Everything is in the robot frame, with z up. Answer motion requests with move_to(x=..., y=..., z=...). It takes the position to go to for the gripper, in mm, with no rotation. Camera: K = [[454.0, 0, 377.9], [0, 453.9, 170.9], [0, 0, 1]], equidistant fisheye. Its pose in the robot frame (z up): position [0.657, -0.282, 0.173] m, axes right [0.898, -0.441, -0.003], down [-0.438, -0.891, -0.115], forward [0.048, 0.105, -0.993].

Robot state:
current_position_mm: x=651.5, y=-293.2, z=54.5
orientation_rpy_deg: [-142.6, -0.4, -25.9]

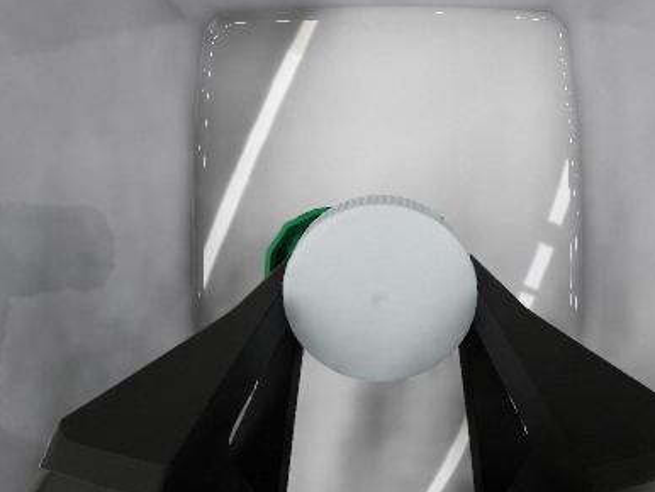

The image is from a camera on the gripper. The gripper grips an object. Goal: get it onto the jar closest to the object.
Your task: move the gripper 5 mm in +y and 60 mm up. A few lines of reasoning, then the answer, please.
Now at x=651.5, y=-293.2, z=54.5
Move by x=0.0, y=5.0, z=60.0
x: 651.5 + 0.0 = 651.5
y: -293.2 + 5.0 = -288.2
z: 54.5 + 60.0 = 114.5
Answer: move_to(x=651.5, y=-288.2, z=114.5)
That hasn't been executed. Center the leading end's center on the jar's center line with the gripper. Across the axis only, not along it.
move_to(x=639.6, y=-286.9, z=54.5)
